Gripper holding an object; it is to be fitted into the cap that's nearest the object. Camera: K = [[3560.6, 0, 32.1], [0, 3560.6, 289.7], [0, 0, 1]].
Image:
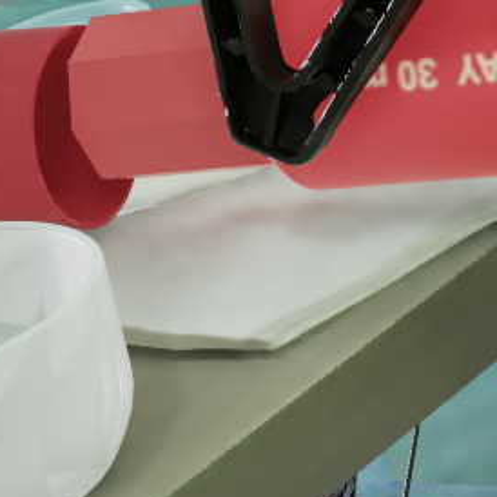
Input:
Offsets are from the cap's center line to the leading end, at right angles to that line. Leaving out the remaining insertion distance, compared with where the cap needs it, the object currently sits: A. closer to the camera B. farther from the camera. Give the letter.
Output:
B

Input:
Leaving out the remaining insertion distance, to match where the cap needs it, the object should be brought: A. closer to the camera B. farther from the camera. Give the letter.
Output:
A

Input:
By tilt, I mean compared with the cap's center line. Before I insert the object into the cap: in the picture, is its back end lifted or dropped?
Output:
Lifted

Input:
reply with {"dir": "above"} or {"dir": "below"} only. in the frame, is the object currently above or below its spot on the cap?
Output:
{"dir": "above"}

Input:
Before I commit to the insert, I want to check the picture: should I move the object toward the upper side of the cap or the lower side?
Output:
Move it toward the lower side in the picture.

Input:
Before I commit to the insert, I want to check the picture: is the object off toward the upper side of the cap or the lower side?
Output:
It's off toward the upper side in the picture.
